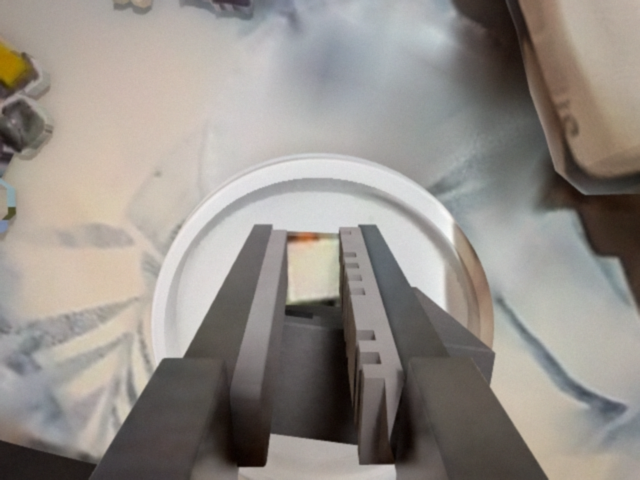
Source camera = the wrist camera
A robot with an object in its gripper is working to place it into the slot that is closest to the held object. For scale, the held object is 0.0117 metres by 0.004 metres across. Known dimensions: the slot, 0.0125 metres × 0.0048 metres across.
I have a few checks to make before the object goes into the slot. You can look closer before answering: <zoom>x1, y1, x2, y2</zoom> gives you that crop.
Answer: <zoom>170, 200, 390, 420</zoom>
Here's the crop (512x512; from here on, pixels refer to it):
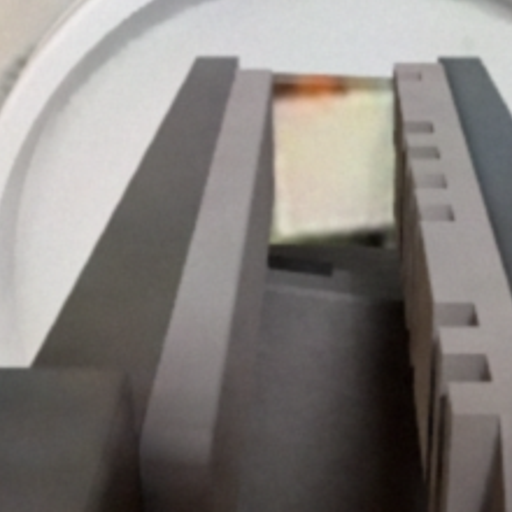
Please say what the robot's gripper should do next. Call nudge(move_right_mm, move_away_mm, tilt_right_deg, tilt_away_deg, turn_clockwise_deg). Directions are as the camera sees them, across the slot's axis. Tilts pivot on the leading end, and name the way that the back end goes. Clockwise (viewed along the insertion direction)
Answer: nudge(-5.9, 2.7, 5, 9, 3)
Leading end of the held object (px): [334, 237]
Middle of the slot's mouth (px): [264, 261]
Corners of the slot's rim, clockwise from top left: [200, 245], [333, 263], [331, 277], [191, 258]
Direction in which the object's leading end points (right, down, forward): [-0.05, 0.97, 0.23]
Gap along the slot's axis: 3.6 mm
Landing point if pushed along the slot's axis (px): [328, 277]
